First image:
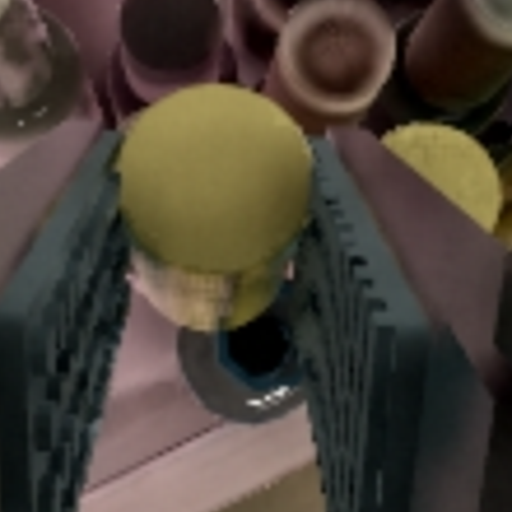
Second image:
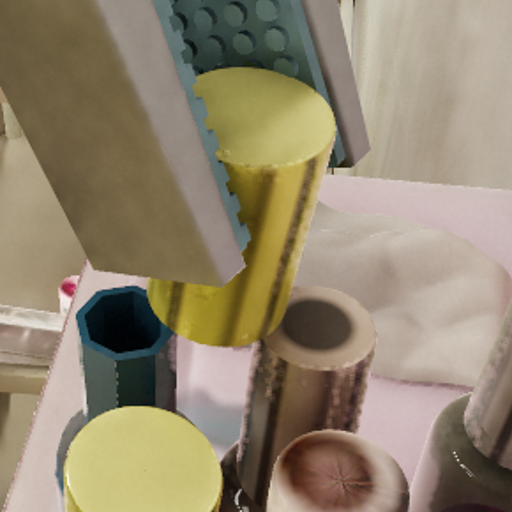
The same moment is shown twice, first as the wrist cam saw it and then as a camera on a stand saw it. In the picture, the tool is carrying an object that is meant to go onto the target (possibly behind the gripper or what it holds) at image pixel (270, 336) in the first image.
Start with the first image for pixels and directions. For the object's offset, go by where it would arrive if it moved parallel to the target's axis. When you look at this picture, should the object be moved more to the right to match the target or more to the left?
right
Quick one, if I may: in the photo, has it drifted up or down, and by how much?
Up, 11 mm
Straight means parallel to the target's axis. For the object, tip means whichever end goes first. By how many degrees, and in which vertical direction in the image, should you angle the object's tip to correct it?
6° up
